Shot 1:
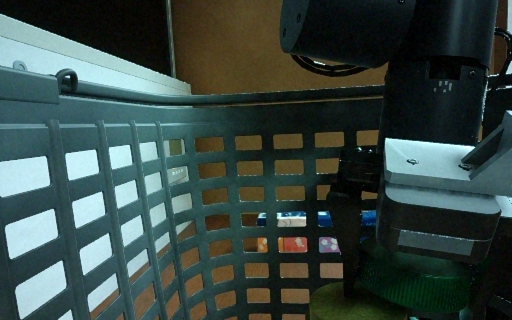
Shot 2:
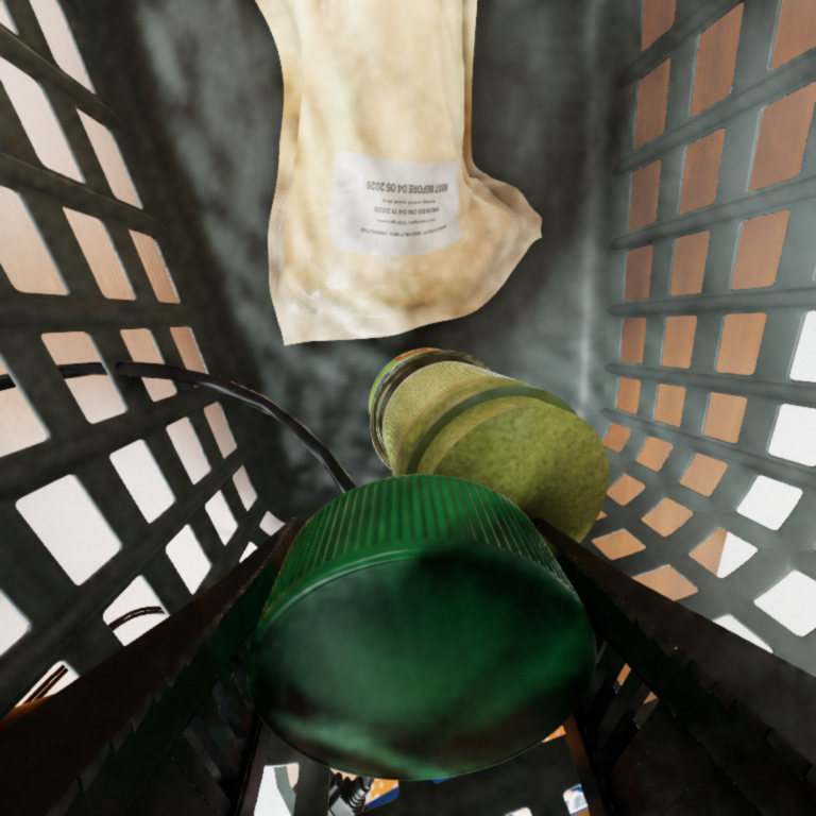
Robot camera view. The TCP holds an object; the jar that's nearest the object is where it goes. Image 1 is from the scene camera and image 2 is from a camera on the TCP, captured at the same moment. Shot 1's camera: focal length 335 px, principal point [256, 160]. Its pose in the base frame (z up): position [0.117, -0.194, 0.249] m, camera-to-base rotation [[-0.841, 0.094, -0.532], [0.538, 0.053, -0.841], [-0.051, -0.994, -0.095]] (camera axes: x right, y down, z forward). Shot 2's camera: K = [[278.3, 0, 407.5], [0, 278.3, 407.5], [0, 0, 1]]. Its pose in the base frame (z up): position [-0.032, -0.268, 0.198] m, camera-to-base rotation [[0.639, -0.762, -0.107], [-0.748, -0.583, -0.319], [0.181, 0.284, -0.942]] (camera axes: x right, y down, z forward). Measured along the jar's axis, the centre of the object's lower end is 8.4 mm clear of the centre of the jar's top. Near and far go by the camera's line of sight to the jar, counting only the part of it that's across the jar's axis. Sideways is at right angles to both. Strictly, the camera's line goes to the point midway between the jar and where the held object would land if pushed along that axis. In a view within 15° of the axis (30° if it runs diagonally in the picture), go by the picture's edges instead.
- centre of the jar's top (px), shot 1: [356, 302]
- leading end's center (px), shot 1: [408, 283]
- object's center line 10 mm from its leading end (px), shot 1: [410, 268]
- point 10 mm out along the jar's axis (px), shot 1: [355, 287]
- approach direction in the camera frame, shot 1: [0.05, 0.99, 0.10]
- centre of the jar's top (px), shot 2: [520, 504]
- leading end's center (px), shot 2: [417, 587]
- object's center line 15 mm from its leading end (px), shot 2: [422, 655]
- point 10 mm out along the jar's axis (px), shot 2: [543, 528]
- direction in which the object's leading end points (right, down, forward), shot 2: [-0.04, -0.31, 0.95]
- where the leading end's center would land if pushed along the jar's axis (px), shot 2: [411, 560]
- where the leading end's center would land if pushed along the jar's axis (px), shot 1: [408, 296]
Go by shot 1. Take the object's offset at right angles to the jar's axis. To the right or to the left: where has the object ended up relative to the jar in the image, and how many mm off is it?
To the right, 31 mm
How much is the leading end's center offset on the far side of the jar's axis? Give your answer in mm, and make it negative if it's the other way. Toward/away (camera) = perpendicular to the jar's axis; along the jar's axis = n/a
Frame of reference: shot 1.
16
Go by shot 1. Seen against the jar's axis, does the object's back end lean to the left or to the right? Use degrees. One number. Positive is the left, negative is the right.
-8
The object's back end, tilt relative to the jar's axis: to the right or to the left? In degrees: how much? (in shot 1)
8 degrees right
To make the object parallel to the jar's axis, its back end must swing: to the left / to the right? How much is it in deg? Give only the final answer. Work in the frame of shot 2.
8 degrees right
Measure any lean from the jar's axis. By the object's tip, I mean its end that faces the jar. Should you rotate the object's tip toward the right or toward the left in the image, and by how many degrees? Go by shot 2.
Toward the left, 8°
